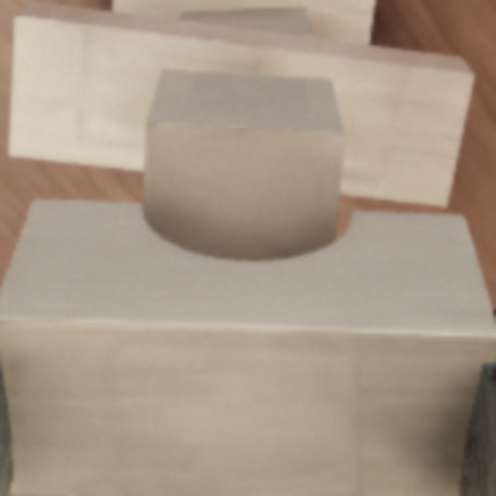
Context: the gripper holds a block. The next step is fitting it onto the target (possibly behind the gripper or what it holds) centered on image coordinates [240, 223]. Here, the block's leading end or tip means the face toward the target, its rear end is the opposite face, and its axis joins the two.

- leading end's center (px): (246, 289)
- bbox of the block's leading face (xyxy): [31, 196, 465, 372]
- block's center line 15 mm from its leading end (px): (244, 353)
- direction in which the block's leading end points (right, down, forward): [0.00, -0.53, 0.85]
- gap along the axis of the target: 5.1 mm
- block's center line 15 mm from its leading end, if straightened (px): (245, 339)
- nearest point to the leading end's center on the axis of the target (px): (239, 237)
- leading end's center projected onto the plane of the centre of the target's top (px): (246, 274)
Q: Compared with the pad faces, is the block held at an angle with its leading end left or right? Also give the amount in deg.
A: right, 0.1 degrees
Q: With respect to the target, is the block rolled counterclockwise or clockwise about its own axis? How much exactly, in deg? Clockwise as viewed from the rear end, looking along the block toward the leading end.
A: counterclockwise, 1.0 degrees
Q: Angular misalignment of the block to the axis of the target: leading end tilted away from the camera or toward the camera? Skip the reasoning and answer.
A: toward
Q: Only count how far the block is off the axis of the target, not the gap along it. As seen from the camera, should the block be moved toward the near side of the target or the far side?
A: near
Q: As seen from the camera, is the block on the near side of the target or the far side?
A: far
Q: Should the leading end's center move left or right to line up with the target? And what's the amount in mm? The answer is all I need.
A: left, 1.1 mm
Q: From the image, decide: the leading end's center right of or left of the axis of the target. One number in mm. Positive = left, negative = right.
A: -1.1
